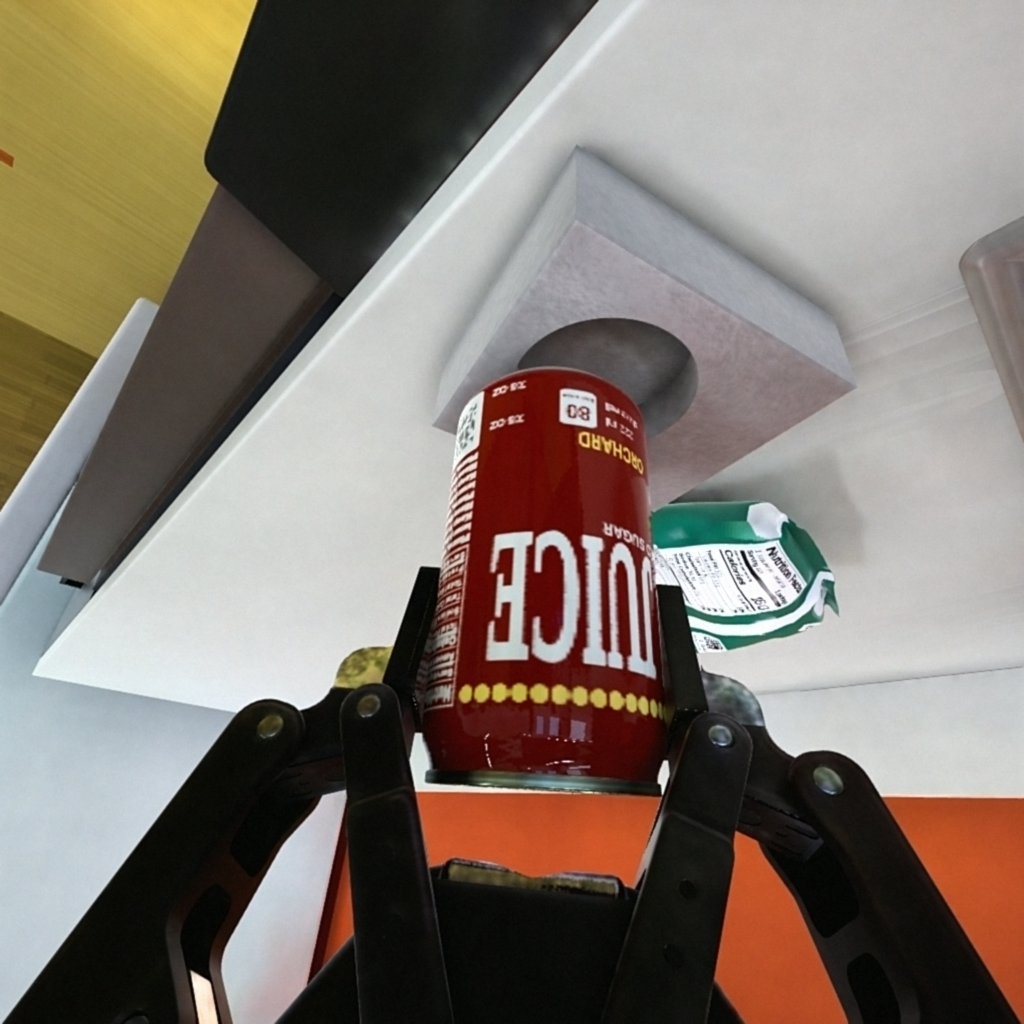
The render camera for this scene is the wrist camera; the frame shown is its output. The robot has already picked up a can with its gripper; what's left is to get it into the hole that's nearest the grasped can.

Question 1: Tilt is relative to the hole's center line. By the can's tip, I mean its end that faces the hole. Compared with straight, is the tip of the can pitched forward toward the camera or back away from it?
The tip is pitched forward toward the camera.
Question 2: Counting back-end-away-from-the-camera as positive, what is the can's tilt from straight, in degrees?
3 degrees
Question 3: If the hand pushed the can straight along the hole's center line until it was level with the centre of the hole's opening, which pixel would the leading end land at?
(551, 394)
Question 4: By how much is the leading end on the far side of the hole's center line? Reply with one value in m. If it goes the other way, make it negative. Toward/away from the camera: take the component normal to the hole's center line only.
+0.0004
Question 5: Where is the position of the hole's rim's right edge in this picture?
(696, 391)
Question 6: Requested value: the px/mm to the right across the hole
3.1
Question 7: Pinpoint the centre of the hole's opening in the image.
(602, 392)
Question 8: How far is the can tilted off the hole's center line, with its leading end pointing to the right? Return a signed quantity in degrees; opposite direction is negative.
-1
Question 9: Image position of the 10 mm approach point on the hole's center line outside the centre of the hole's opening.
(603, 416)
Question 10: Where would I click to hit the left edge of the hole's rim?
(511, 394)
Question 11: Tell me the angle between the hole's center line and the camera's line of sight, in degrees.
47°
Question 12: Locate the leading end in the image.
(550, 418)
